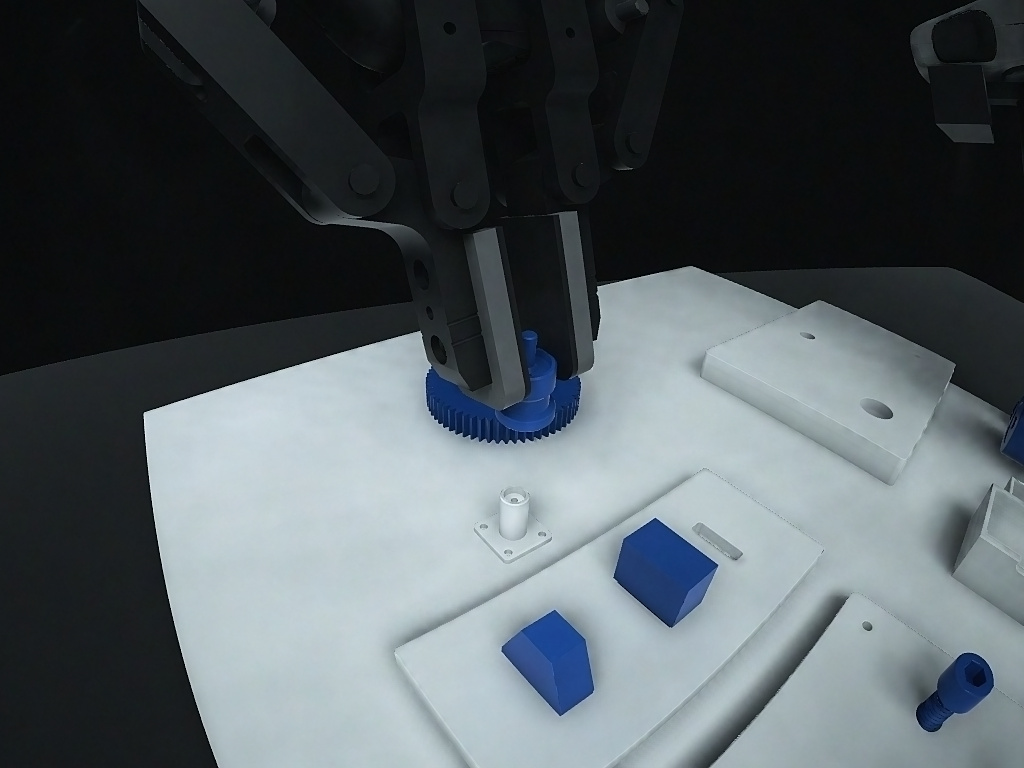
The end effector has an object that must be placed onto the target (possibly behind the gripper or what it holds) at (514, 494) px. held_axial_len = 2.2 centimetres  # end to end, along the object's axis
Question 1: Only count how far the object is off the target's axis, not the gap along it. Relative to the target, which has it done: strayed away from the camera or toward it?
toward

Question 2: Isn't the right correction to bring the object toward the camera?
No

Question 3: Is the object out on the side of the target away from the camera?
No

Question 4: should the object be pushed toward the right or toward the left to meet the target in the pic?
toward the left

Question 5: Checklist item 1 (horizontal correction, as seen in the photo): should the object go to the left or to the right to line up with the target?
Left

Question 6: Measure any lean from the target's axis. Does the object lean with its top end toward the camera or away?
toward

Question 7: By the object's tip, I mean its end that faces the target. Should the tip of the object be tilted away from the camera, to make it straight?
No
